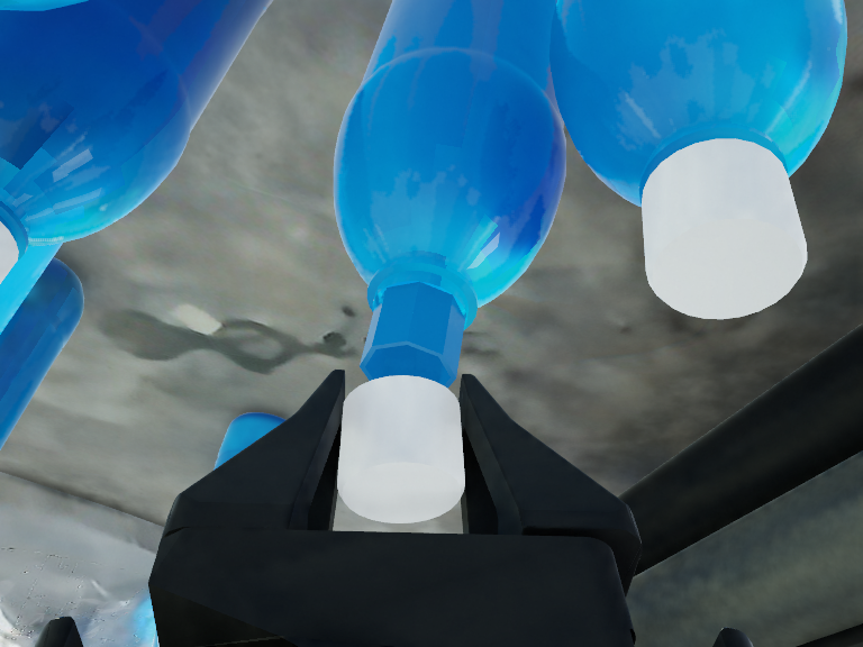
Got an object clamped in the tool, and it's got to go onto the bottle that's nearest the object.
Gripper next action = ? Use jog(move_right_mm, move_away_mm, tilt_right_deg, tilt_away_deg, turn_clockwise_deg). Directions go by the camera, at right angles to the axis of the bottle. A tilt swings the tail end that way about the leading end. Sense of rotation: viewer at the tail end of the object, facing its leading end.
jog(-0.5, -6.5, -10, 3, 0)
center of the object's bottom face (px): (401, 412)
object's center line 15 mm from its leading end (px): (401, 462)
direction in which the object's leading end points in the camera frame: [-0.03, -0.73, 0.68]
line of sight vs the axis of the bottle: 53°
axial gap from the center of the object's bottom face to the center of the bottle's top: 8 mm
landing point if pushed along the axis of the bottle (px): (406, 386)
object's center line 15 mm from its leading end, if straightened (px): (390, 462)
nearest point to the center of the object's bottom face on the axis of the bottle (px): (402, 398)
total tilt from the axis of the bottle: 10°
